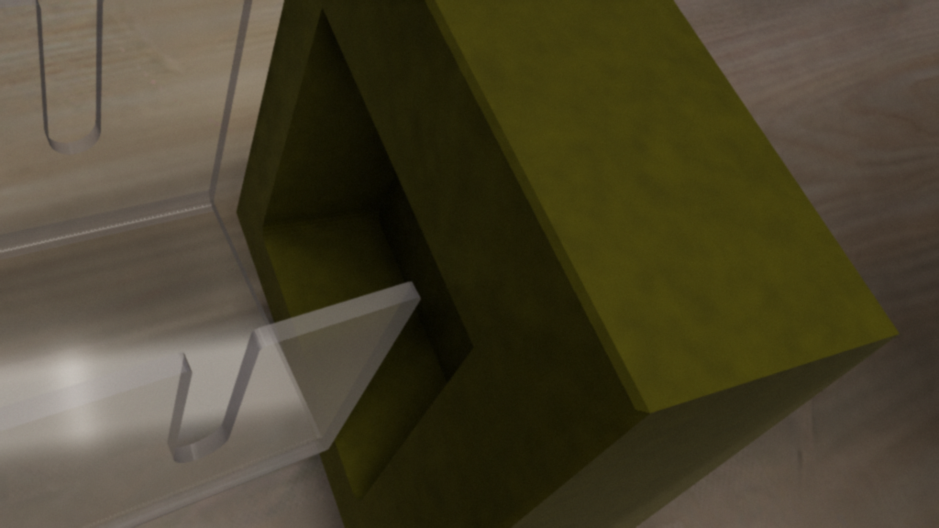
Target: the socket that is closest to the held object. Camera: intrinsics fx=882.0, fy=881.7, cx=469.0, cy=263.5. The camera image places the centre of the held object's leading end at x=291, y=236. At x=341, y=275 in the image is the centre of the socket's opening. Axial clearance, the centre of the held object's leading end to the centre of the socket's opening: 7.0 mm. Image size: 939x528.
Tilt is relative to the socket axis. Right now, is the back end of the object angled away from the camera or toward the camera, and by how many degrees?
Toward the camera, 2.4 degrees

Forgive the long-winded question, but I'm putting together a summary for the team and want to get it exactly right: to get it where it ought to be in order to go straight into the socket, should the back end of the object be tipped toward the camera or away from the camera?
Away

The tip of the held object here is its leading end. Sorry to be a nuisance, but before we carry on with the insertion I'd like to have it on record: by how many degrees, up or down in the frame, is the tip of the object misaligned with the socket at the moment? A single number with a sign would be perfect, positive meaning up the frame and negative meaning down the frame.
+5.5°

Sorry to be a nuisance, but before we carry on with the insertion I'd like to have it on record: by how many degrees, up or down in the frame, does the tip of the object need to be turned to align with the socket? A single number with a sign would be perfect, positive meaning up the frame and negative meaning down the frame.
-5.5°

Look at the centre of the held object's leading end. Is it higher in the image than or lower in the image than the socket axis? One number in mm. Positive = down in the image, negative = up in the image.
-9.1

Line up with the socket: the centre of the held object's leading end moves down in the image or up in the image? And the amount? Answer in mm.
Down, 9.1 mm

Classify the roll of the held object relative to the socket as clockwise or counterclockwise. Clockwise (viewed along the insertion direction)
Clockwise

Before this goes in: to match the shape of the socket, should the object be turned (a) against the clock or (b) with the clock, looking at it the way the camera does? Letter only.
a

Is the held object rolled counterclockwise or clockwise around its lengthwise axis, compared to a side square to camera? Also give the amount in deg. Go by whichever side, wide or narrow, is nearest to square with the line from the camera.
Counterclockwise, 28.4 degrees

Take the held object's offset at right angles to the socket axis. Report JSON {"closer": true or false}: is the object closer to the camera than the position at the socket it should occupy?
{"closer": false}

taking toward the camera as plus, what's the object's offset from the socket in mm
-4.5 mm

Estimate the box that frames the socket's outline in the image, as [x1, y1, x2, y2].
[260, 7, 473, 505]

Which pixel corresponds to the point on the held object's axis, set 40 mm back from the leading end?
x=71, y=291

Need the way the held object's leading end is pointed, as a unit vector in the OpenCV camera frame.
[0.82, -0.25, 0.52]

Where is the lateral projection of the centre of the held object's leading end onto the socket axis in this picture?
x=306, y=282

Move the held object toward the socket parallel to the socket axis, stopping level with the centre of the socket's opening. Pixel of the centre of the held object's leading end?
x=325, y=230
